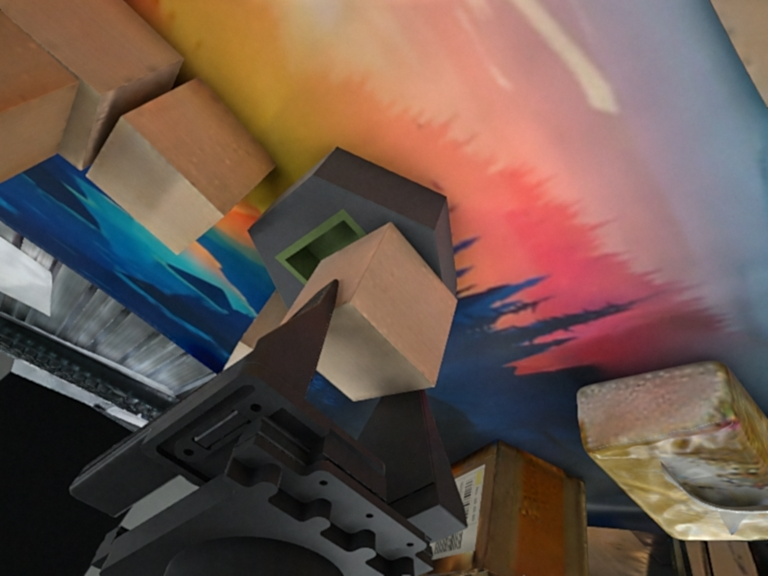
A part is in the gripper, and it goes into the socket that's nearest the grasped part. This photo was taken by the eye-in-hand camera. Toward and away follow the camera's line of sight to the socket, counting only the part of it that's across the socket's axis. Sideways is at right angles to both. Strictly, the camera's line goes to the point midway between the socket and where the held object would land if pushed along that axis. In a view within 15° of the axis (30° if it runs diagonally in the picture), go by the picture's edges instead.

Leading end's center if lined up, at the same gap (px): [346, 279]
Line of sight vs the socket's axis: 48°
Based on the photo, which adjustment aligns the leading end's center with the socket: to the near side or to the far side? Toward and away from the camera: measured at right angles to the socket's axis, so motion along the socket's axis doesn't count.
Far side
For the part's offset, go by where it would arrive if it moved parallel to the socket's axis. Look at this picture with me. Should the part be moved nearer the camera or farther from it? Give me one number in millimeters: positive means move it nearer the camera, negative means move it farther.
-16 mm
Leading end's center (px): [387, 279]
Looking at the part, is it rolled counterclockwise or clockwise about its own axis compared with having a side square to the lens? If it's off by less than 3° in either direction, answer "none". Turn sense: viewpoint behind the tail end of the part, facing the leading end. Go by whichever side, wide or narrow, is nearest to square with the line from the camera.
Clockwise
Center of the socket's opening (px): [347, 276]
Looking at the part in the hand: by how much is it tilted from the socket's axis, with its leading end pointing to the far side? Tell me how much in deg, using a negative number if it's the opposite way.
-1
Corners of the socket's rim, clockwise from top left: [284, 259], [343, 219], [414, 295], [350, 321]
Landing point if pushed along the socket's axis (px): [388, 277]
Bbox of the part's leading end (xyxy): [321, 221, 457, 324]
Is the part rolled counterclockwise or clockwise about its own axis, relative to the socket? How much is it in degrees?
Clockwise, 1°
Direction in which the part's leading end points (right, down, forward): [0.31, -0.68, 0.67]
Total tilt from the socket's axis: 1°
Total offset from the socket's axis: 27 mm
